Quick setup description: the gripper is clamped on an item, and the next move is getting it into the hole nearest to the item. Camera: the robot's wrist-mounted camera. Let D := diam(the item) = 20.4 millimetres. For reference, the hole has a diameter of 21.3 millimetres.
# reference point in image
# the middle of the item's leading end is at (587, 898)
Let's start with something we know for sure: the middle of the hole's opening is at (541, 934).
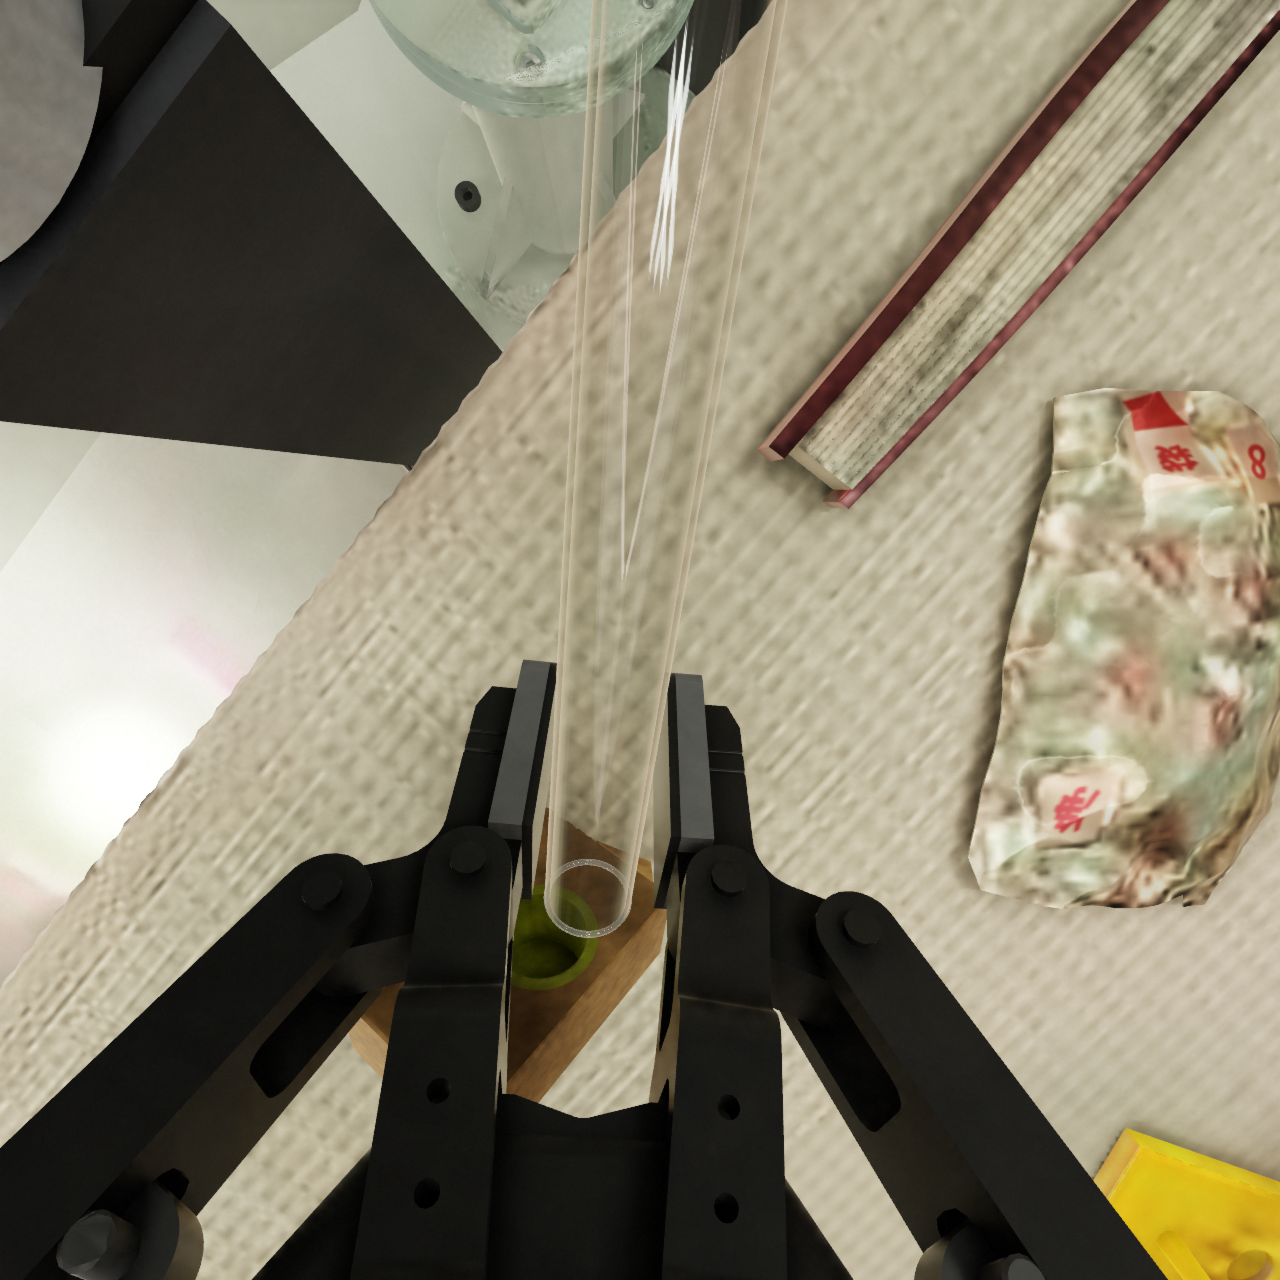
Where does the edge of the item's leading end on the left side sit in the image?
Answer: (543, 896)
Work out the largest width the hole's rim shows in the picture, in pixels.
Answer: 93 px
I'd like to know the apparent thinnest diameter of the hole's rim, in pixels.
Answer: 84 px
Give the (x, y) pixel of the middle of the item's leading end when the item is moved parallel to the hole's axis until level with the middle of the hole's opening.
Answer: (586, 917)
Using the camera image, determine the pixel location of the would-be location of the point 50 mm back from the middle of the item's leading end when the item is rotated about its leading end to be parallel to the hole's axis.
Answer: (599, 748)
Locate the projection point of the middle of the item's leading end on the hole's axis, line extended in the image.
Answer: (541, 914)
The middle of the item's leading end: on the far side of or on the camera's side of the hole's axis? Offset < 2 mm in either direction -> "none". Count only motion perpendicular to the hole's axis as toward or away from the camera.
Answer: Far side
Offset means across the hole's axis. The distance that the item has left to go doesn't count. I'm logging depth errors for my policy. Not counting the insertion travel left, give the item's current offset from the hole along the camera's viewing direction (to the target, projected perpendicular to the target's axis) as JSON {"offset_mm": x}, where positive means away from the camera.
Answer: {"offset_mm": 4.4}
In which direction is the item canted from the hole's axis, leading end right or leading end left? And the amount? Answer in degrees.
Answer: Left, 1°
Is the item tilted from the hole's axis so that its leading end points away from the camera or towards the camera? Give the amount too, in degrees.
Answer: 0°
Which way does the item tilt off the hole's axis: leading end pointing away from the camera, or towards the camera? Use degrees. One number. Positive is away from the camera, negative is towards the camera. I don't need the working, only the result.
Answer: 0
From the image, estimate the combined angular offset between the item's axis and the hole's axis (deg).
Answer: 1°
